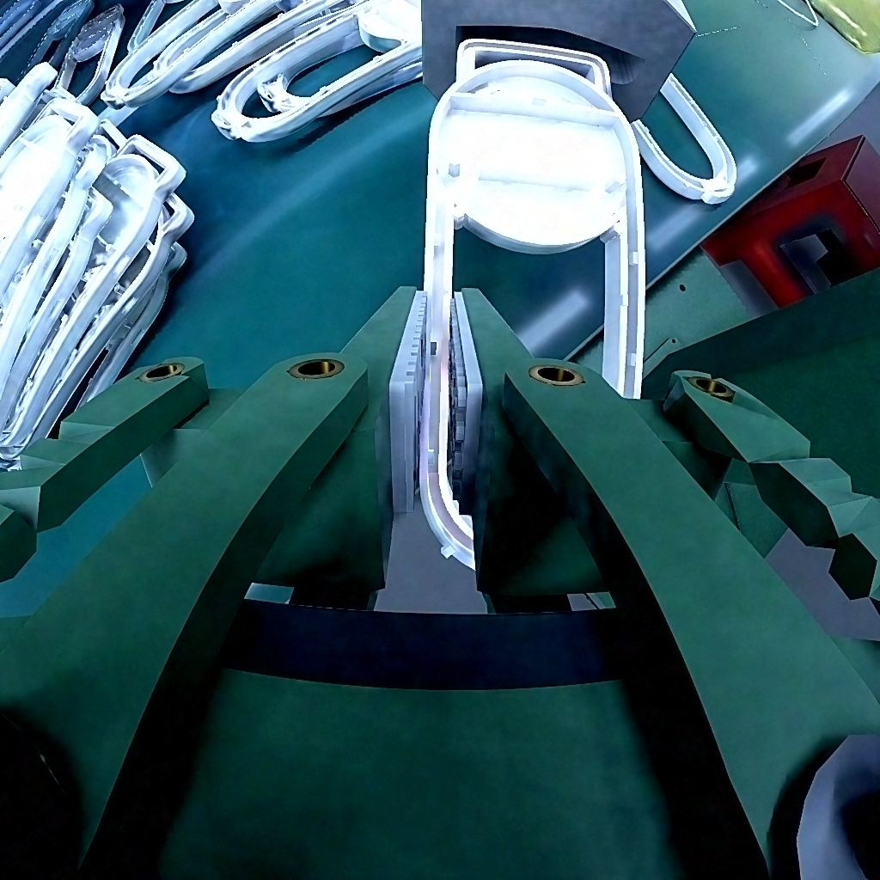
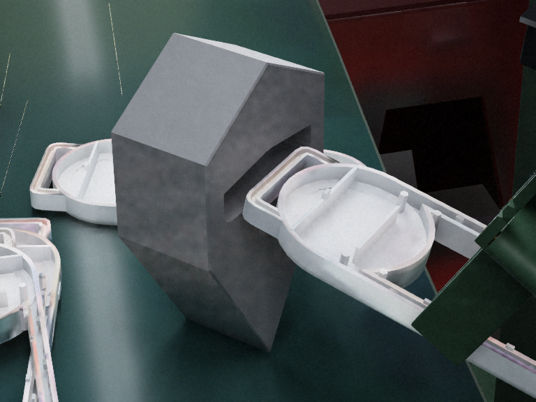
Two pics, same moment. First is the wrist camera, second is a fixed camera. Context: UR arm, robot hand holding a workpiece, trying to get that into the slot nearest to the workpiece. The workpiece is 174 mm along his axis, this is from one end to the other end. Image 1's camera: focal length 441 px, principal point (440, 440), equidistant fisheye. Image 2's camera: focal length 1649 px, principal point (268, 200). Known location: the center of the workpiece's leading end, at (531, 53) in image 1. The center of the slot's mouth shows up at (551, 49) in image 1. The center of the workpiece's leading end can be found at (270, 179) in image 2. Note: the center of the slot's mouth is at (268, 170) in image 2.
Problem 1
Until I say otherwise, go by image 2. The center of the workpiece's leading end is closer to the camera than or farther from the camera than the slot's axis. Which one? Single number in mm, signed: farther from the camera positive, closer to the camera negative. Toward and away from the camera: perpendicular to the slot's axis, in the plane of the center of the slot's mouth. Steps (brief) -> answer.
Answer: Image 2: leading end at (270, 179), slot at (268, 170)
Image 1: leading end at (531, 53), slot at (551, 49)
Let g be the gap along the axis, d the offset away from image 2's camera, and s the offset downward in image 2
s ≈ 3.5 mm
In image 2 it looks 1.9 mm out along the axis: 0.88 g + 0.47 d = 1.9
In image 1 it looks -6.6 mm across the axis (right is positive): 0.58 d - 0.81 s = -6.6
Solving: g = 5.6 mm, d = -6.5 mm
Answer: -6.5
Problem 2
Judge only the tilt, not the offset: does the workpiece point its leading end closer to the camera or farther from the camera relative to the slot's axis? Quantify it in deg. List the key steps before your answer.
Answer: If it were straight, the workpiece would be seen about 62° from end-on
It's seen about 72° from end-on
Its rear end leans 72 - 62 = 10° farther from the camera, so its leading end points closer to the camera
Answer: 10 degrees closer
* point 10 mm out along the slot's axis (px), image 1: (553, 66)
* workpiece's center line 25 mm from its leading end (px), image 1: (534, 110)
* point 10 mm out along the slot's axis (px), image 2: (289, 177)
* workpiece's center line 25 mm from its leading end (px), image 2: (322, 207)
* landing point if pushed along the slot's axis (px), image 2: (259, 175)
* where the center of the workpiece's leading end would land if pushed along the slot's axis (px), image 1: (530, 44)
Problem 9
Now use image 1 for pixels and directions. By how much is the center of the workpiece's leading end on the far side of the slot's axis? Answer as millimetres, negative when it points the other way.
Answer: -2.9
